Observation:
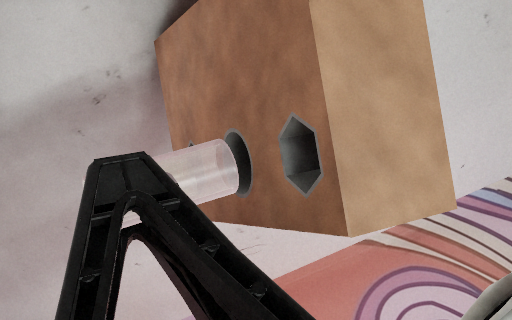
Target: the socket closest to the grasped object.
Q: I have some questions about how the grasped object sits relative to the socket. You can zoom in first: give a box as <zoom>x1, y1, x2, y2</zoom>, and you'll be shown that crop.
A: <zoom>140, 110, 280, 250</zoom>
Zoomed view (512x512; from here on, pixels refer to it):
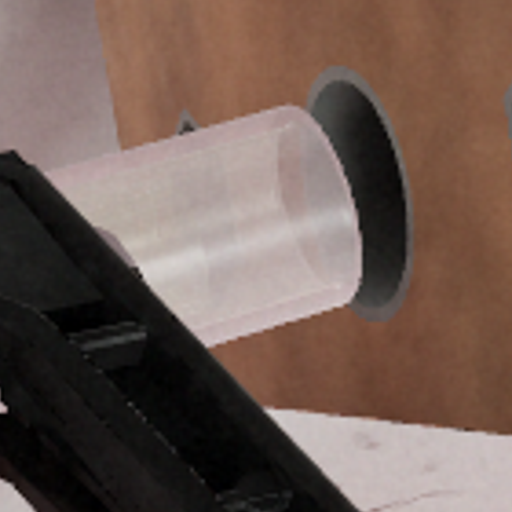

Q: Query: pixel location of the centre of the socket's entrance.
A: (354,194)

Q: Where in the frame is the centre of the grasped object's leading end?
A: (315,204)

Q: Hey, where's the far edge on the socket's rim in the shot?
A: (310,202)

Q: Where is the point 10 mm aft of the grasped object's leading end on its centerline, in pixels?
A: (189,241)

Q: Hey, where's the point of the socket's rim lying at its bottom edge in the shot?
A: (375,308)

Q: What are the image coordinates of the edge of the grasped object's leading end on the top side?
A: (287,104)

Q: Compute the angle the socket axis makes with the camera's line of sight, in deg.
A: 66°

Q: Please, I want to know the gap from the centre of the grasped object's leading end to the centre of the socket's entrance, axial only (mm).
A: 3.1 mm

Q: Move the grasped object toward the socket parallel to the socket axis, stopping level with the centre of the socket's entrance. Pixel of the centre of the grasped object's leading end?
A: (353,197)

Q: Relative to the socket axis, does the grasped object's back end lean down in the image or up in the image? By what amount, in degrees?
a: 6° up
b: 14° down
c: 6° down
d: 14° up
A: c

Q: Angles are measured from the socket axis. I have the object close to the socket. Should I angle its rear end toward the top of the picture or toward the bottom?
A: Top

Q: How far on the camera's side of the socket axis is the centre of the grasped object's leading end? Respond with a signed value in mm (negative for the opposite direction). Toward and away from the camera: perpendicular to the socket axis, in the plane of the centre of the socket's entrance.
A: -0.3

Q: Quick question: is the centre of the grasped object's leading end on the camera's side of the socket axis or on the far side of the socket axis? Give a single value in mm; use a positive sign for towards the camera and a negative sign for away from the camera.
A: -0.3

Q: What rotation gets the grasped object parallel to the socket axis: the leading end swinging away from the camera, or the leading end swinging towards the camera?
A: away
